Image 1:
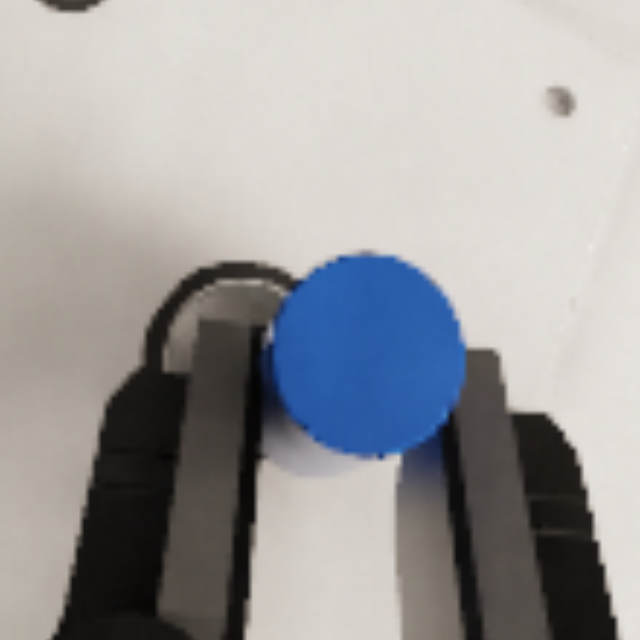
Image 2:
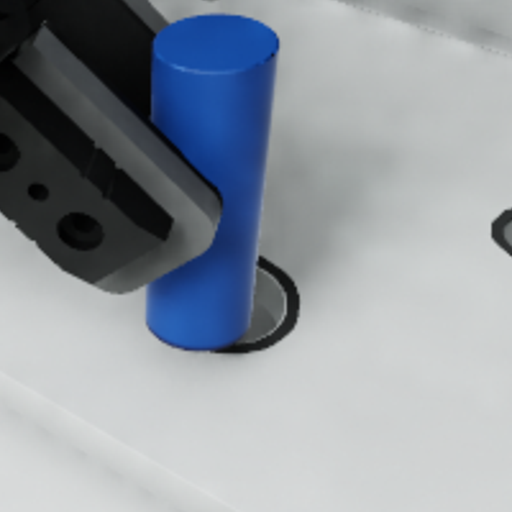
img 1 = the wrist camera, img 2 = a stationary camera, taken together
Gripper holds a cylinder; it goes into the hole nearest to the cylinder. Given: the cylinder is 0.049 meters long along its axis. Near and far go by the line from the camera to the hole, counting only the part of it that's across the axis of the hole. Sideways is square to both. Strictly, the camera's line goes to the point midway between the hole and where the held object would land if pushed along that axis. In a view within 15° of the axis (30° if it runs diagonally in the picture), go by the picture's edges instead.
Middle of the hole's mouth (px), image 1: x=243, y=359
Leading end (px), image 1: x=317, y=400
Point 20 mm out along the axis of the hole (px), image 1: x=288, y=331
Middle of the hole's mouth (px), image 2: x=229, y=301
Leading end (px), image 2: x=197, y=319
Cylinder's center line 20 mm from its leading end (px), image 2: x=203, y=218
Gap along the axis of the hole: 3.4 mm
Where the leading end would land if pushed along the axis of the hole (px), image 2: x=195, y=332
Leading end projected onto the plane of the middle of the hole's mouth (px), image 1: x=309, y=403
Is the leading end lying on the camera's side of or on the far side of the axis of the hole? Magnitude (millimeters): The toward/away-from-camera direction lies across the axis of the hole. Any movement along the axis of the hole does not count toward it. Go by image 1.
4.6 mm to the far side
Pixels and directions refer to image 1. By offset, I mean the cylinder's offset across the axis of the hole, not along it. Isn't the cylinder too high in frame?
No
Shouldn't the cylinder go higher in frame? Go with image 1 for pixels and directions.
Yes
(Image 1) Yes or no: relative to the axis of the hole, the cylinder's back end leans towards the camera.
Yes
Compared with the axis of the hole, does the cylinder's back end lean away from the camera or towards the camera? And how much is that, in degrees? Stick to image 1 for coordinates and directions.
10° towards
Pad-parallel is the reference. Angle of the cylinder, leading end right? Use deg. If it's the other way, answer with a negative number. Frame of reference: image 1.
0
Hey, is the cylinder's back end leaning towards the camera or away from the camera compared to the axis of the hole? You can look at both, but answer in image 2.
Away
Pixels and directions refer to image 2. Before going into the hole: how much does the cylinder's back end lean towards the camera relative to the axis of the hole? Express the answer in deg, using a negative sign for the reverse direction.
-10
